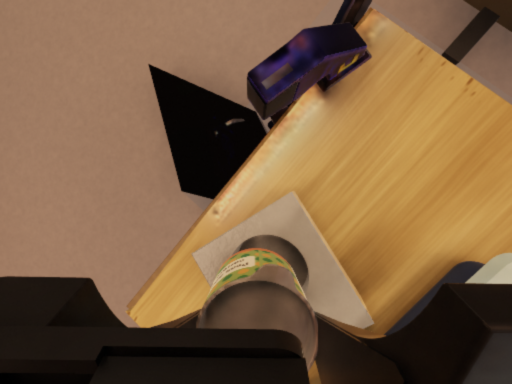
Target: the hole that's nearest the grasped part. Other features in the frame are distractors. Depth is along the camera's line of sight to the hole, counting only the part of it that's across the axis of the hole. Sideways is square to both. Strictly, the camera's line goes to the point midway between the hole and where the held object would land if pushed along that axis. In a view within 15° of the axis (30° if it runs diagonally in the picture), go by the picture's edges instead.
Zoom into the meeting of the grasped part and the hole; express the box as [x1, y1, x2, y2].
[190, 200, 350, 360]
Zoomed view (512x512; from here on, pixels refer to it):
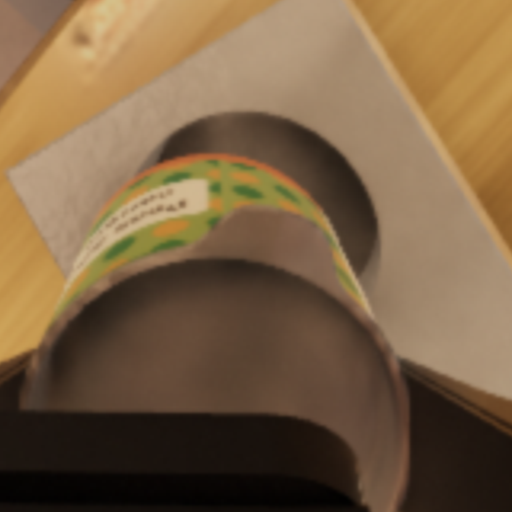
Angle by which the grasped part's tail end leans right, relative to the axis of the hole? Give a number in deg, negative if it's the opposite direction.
11
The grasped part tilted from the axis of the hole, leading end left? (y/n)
yes
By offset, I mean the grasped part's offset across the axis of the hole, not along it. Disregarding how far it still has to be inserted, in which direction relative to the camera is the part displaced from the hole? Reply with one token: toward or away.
away
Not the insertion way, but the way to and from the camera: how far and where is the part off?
6.9 mm too far from the camera
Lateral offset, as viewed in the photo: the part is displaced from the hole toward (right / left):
Left
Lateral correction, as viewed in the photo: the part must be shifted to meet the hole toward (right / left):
Right
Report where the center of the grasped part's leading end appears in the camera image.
(211, 284)
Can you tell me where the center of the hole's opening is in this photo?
(247, 241)
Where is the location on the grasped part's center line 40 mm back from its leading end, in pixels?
(213, 385)
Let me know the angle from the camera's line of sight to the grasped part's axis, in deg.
25 degrees
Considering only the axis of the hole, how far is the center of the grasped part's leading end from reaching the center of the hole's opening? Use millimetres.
15.7 mm
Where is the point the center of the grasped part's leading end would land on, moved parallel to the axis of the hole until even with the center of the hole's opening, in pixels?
(222, 260)
